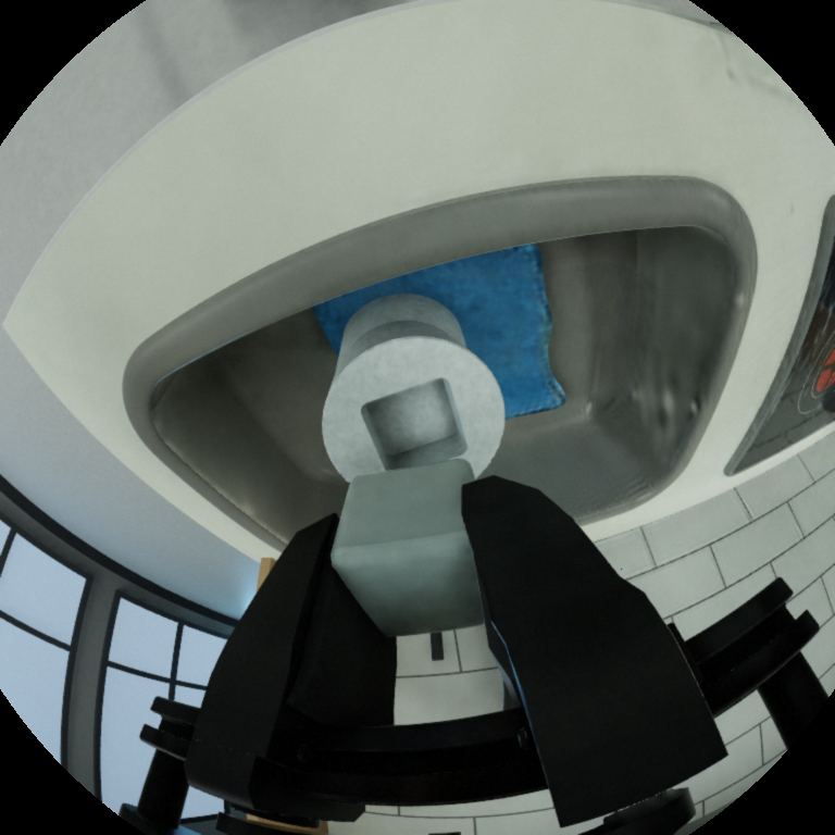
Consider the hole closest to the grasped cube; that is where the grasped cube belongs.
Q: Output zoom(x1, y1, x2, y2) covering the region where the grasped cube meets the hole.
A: zoom(220, 270, 580, 630)
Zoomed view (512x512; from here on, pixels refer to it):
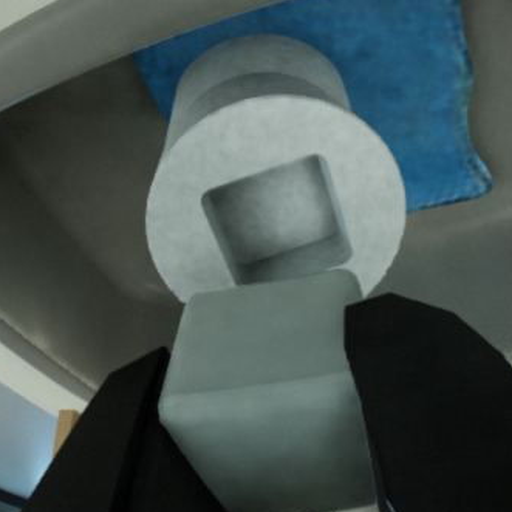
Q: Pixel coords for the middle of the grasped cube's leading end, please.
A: x=284, y=342
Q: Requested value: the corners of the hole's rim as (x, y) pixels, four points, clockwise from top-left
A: x=196, y=194, x=323, y=149, x=355, y=259, x=241, y=298
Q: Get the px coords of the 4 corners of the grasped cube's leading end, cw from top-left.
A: x=184, y=289, x=353, y=260, x=370, y=384, x=227, y=406
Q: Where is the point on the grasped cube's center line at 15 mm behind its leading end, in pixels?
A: x=286, y=414
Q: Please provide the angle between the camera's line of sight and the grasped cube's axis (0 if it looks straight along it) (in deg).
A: 38.7
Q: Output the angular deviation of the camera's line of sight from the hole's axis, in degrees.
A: 26.7
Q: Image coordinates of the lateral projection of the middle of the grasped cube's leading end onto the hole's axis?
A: x=309, y=329
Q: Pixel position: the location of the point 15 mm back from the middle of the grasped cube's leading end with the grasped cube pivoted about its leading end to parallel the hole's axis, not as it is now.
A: x=299, y=413
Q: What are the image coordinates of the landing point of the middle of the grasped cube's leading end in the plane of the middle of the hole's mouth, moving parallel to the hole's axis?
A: x=262, y=239
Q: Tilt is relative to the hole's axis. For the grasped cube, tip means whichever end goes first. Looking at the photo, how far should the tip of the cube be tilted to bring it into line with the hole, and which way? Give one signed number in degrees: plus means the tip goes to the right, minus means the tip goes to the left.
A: -6.5°
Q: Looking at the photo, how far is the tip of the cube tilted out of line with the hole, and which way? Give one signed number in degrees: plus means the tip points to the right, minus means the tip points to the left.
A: 6.5°
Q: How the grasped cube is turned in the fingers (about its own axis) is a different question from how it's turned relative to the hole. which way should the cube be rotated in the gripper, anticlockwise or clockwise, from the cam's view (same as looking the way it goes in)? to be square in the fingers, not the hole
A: anticlockwise
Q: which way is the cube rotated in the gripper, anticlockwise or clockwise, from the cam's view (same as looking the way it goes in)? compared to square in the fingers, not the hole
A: clockwise
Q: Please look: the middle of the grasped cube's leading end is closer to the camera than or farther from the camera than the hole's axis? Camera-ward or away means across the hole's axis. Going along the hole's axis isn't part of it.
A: farther
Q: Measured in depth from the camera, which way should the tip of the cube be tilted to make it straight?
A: Toward the camera
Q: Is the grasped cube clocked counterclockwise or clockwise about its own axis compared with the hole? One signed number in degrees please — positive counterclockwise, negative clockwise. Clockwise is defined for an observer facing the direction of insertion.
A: -6.4
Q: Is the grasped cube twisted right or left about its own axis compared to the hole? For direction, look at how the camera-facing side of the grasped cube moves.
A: right
